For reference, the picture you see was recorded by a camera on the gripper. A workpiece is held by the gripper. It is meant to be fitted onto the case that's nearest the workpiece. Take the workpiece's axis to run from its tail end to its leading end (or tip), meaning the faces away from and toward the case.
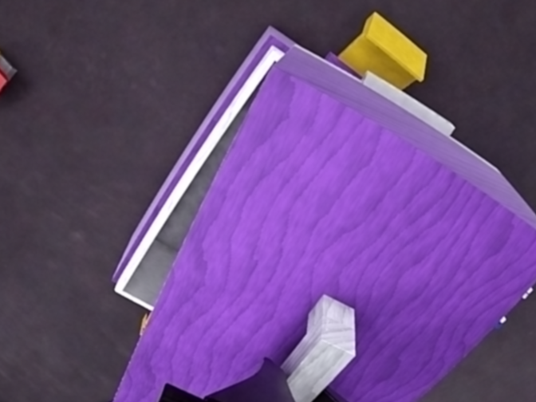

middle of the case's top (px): (258, 234)
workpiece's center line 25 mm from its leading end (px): (302, 283)
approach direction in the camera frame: [0.00, -0.52, 0.85]
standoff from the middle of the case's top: 18 mm
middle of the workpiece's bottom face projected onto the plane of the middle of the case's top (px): (303, 236)
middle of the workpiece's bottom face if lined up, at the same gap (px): (258, 253)
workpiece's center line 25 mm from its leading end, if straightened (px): (310, 285)

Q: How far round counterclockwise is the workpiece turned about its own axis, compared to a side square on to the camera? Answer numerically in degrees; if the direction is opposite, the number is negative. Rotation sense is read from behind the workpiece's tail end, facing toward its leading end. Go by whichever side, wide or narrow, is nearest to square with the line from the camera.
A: -23.5

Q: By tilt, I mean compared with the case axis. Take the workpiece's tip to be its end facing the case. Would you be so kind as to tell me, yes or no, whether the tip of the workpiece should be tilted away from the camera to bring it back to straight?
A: No

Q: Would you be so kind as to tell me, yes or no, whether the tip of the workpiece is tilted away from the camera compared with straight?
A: Yes

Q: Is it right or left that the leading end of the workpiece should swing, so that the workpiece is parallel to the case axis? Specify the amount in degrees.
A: 7.8° left

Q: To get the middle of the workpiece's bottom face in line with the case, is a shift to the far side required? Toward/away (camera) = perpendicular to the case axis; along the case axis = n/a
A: no

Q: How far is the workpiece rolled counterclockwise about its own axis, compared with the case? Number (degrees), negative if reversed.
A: 7.9

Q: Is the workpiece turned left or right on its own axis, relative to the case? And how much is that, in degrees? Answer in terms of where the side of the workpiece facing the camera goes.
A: 7.9° left
